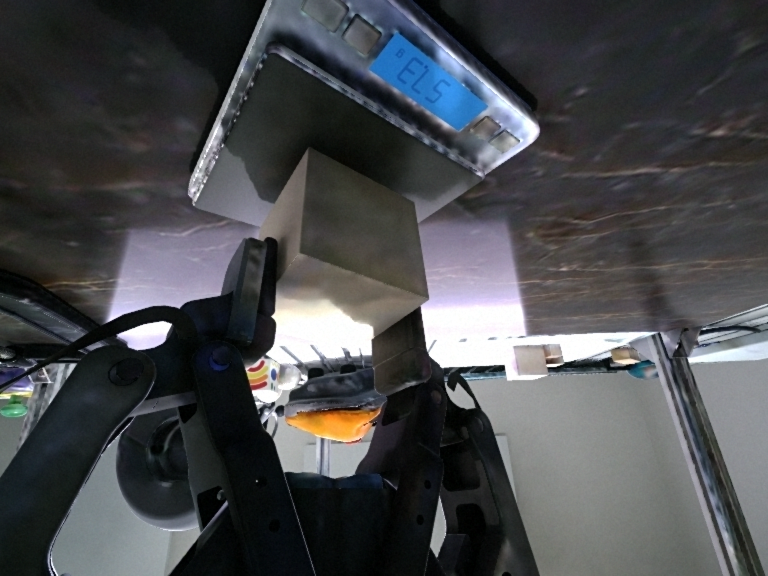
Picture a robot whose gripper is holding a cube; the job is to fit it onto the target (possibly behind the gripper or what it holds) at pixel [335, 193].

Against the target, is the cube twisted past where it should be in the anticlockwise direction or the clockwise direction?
anticlockwise
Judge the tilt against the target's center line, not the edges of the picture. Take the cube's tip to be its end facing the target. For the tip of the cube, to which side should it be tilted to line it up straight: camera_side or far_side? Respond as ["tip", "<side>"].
["tip", "camera_side"]
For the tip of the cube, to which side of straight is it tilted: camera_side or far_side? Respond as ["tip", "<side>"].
["tip", "far_side"]
